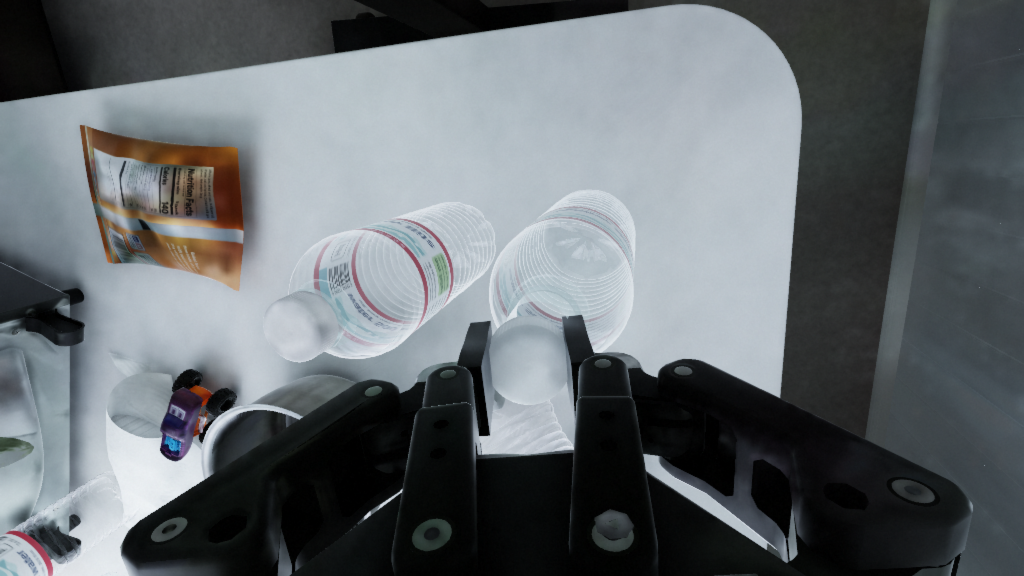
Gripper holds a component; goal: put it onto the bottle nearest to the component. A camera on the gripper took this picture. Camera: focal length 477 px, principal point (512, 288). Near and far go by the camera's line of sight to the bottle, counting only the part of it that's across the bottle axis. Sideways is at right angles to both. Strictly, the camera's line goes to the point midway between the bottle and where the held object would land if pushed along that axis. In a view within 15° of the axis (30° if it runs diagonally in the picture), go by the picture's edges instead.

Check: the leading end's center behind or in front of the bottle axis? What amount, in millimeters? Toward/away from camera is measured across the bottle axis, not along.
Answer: Behind, 6.3 mm
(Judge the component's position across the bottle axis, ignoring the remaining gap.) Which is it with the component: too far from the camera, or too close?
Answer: Too far from the camera, 6.3 mm.
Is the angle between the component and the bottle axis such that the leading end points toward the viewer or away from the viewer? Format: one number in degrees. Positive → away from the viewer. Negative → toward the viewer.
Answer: 10.2
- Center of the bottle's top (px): (544, 322)
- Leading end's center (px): (528, 354)
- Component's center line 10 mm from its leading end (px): (528, 365)
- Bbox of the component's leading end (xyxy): [487, 315, 569, 392]
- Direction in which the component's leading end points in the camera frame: [0.03, -0.19, 0.98]
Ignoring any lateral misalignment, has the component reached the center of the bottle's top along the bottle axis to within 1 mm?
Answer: No
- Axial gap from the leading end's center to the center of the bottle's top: 16.1 mm
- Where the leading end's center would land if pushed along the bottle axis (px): (537, 336)
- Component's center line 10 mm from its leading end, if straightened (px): (521, 367)
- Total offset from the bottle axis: 6.3 mm
